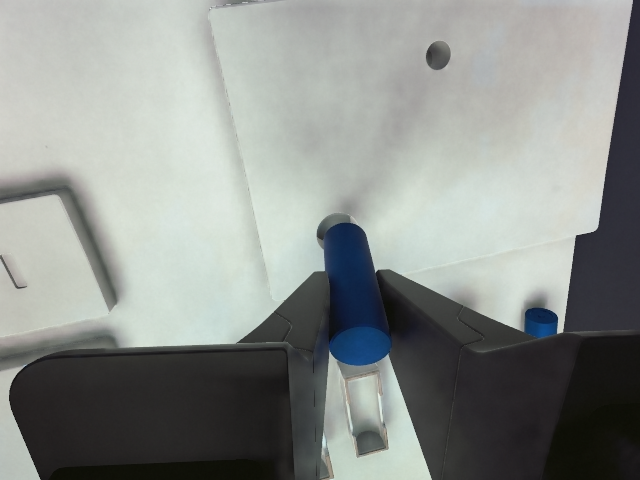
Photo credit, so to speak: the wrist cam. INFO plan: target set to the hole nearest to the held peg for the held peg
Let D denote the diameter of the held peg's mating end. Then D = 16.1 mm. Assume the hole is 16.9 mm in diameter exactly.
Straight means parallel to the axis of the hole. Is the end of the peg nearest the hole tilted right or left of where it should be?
right
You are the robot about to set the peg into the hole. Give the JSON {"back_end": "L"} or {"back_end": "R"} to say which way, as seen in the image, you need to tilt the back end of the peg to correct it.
{"back_end": "R"}
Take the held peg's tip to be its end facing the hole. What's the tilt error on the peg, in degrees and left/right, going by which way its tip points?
8° right
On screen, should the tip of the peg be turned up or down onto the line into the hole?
down
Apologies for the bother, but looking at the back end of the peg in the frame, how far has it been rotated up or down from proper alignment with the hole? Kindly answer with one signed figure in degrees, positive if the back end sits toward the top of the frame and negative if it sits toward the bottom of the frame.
-12°
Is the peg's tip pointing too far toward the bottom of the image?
No
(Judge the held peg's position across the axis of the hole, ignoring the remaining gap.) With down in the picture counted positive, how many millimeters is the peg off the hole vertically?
-1.8 mm
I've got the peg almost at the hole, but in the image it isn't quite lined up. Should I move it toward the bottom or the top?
bottom
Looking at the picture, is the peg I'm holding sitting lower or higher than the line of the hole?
higher
